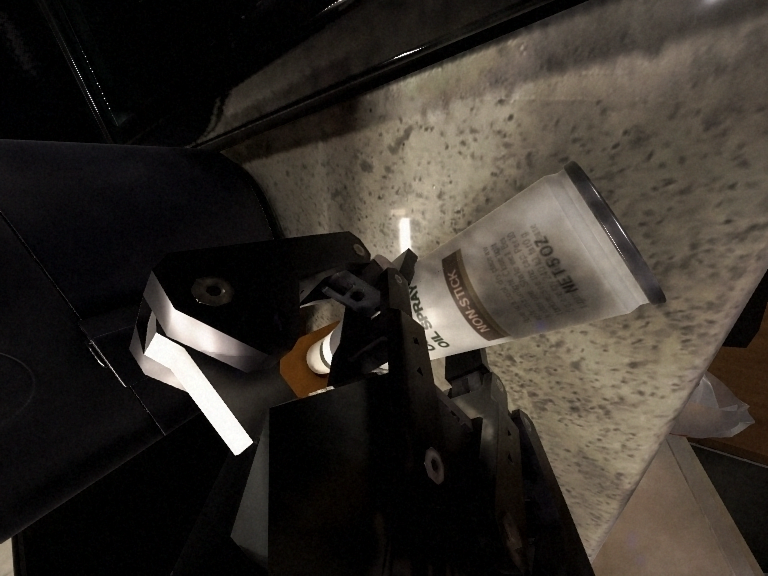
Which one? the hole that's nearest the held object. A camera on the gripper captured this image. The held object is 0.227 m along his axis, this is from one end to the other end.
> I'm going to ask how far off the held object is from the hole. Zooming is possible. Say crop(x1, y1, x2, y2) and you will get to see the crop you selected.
crop(260, 310, 360, 410)
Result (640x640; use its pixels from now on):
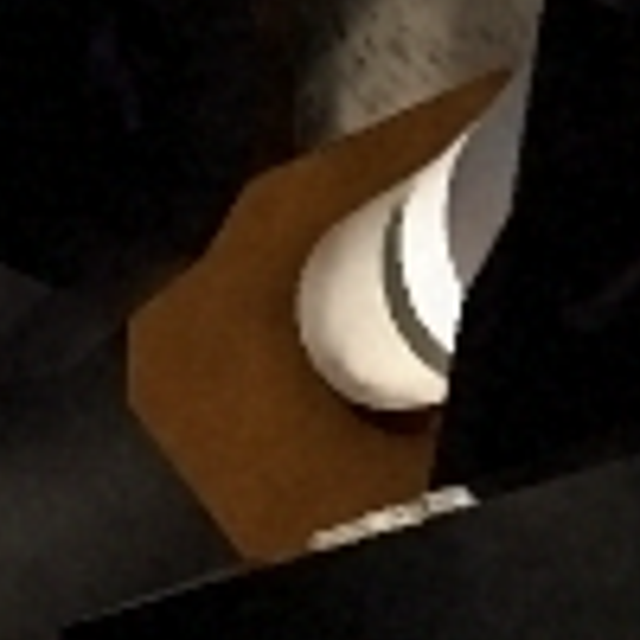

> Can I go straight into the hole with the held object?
No. Swing the held object's rear end 3° away from the camera, pivoting on its leading end. Move the held object 2.8 mm down in the image and 5.3 mm away from the camera. Then push it straight in.
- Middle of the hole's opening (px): (414, 314)
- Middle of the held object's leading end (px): (386, 308)
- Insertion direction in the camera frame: [-0.64, 0.42, 0.64]
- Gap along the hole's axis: 2.2 mm
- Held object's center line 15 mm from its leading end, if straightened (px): (431, 285)
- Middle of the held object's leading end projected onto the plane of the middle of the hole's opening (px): (379, 311)
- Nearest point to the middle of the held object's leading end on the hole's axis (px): (420, 311)
